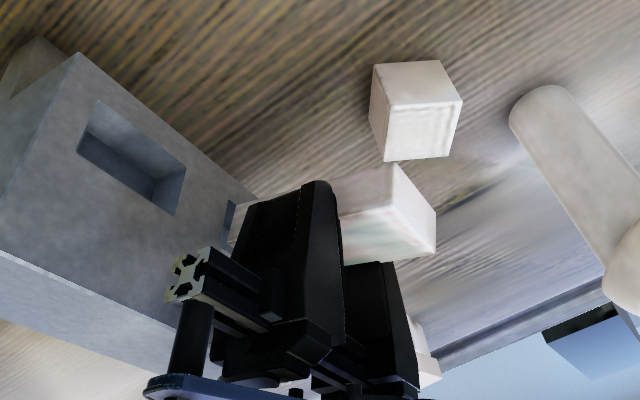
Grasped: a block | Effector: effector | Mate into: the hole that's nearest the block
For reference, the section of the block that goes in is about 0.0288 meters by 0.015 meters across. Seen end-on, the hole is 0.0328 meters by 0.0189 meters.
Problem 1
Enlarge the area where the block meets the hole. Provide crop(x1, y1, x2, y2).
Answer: crop(170, 40, 470, 340)
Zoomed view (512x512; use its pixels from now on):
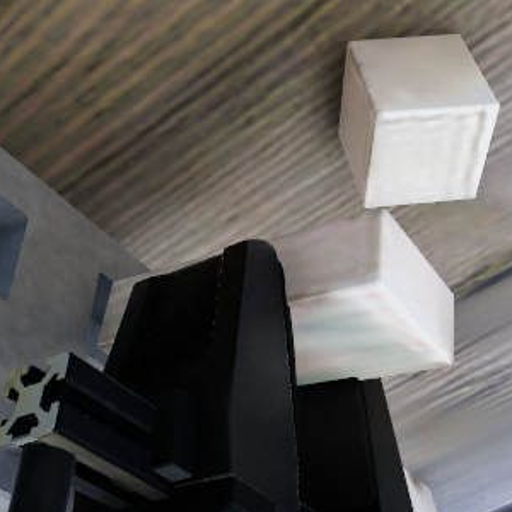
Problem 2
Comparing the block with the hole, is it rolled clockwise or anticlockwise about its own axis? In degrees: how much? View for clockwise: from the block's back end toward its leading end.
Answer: 0°
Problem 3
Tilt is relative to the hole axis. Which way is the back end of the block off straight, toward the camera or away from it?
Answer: Toward the camera, by 4°.
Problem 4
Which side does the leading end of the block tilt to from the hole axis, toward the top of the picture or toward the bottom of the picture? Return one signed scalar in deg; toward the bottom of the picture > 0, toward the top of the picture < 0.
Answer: -5
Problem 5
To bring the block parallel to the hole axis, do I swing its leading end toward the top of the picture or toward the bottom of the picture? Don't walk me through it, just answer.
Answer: down
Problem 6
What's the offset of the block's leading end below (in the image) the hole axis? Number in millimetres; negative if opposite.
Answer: -0.1
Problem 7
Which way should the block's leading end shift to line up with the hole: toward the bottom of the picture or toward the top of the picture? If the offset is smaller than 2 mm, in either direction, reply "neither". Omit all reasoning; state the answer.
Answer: neither
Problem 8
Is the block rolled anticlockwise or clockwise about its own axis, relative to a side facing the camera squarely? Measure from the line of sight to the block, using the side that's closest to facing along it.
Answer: clockwise
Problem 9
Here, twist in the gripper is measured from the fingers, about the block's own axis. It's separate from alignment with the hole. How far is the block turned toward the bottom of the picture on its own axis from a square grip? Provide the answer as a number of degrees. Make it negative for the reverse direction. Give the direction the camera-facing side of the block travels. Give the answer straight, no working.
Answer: 1
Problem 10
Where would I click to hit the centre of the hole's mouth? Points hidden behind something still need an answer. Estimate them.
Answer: (145, 348)
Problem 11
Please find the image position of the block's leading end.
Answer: (150, 347)
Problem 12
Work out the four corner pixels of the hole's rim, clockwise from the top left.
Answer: (99, 270), (196, 345), (189, 422), (84, 353)
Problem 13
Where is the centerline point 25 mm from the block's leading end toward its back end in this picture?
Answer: (251, 325)
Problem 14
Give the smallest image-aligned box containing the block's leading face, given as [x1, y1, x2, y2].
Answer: [94, 280, 198, 409]
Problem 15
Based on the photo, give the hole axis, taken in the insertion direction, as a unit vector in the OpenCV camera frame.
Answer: [-0.84, 0.29, 0.46]
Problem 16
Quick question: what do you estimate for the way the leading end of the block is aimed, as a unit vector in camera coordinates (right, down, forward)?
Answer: [-0.83, 0.21, 0.52]
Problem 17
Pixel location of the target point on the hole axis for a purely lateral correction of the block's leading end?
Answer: (150, 347)
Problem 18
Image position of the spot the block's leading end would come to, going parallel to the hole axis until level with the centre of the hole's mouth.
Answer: (145, 348)
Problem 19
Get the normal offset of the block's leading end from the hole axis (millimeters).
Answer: 0.1
